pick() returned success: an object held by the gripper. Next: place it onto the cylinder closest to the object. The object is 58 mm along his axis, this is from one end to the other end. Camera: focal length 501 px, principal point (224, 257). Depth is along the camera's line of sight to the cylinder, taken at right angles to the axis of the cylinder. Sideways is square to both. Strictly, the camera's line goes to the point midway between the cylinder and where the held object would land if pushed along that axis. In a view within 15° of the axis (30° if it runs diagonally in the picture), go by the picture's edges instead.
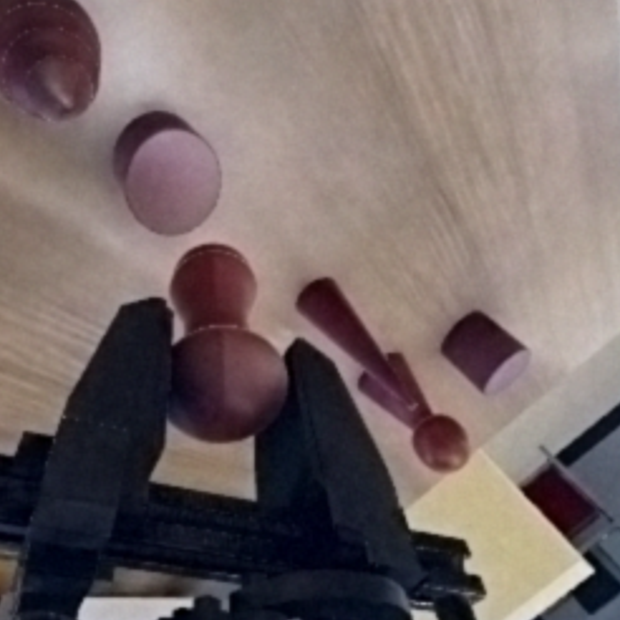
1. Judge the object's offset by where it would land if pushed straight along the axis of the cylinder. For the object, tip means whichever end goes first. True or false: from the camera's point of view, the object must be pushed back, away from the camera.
False

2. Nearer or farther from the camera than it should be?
farther

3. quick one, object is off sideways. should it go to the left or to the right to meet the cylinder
to the right

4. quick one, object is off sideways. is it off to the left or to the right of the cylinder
to the left

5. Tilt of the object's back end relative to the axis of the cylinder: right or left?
Left

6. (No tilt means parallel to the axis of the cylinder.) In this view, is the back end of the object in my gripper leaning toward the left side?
Yes

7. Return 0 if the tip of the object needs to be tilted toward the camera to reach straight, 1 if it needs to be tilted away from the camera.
0

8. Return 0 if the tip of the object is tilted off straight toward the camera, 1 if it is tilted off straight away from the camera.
1

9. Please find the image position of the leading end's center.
(212, 276)

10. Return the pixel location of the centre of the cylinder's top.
(174, 186)

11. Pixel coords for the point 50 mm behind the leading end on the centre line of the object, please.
(223, 397)

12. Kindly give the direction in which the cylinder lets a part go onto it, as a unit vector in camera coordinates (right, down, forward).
[-0.40, -0.55, 0.73]

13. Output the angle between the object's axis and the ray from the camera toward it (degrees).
31 degrees

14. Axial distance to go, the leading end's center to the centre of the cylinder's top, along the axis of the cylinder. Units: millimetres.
36.2 mm

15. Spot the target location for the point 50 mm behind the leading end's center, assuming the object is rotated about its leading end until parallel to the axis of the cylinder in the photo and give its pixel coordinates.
(297, 404)

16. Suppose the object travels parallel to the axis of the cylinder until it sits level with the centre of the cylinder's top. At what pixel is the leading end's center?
(172, 217)
